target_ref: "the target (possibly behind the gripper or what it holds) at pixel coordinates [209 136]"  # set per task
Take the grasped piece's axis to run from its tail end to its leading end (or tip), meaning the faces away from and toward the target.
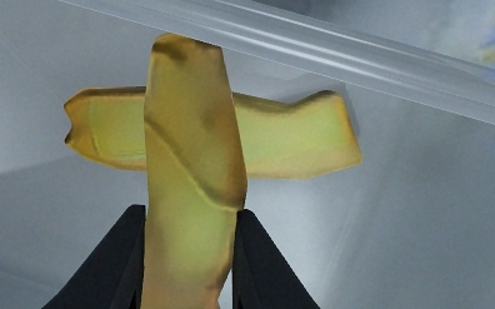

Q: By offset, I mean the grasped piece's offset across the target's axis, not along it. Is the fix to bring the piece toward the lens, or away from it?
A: Toward the lens, 1.9 mm.
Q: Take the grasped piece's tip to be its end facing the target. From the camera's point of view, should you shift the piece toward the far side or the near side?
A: The near side
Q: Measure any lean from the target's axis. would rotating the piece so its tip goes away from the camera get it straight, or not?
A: yes
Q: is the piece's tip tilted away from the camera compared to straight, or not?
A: no
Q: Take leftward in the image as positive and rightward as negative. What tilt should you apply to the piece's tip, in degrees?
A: -7°
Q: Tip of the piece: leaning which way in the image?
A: Left
